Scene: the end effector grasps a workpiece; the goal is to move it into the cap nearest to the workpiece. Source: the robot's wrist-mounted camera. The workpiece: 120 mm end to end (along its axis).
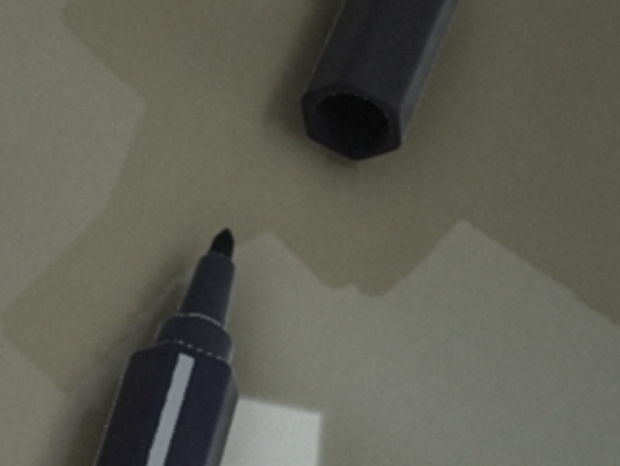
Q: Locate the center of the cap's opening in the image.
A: (350, 123)

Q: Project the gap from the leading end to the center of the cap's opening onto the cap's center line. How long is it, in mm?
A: 18.4 mm

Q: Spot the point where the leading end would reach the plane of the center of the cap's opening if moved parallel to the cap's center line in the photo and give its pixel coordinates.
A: (290, 87)

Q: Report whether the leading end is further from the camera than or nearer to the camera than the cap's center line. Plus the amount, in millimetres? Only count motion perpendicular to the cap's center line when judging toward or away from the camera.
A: nearer, 1.7 mm

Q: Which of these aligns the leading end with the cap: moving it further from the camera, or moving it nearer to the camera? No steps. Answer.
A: further

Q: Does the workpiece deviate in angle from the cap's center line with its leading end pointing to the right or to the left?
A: left

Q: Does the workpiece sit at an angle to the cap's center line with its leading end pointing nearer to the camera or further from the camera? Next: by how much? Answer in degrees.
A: further, 5 degrees

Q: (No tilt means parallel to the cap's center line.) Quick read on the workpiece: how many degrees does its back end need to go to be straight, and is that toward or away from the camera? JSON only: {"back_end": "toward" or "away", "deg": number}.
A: {"back_end": "away", "deg": 5}
